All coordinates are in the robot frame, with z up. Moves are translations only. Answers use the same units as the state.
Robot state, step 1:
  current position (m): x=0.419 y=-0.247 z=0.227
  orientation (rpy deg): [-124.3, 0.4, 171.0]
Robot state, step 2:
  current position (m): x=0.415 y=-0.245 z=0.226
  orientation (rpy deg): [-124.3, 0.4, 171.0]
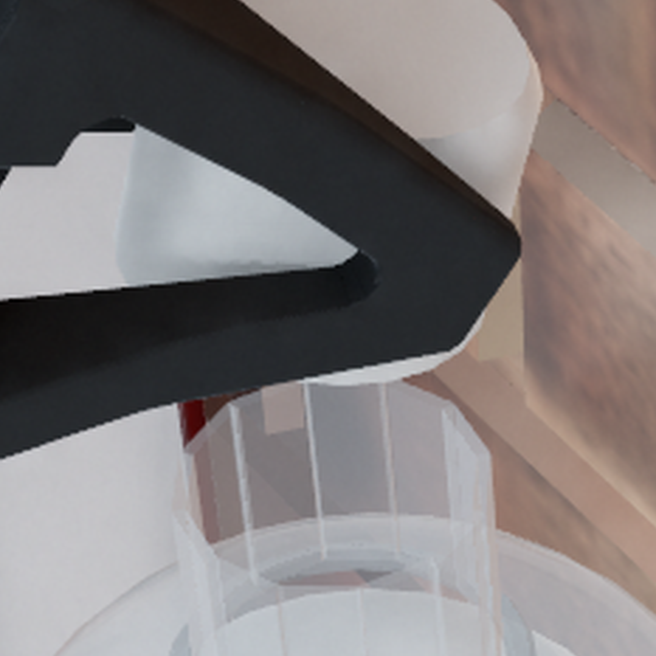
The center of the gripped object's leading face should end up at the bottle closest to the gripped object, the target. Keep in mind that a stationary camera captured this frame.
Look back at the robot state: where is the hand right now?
x=0.415 y=-0.245 z=0.226
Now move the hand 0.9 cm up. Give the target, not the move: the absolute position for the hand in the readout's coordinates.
x=0.415 y=-0.245 z=0.235
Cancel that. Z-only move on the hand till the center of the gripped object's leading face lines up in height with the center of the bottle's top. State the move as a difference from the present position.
x=0.000 y=0.000 z=-0.015
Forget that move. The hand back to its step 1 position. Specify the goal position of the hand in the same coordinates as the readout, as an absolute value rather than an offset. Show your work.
Now at x=0.415 y=-0.245 z=0.226
Move by x=0.004 y=-0.002 z=0.001
x: 0.415 + 0.004 = 0.419
y: -0.245 - 0.002 = -0.247
z: 0.226 + 0.001 = 0.227
Answer: x=0.419 y=-0.247 z=0.227
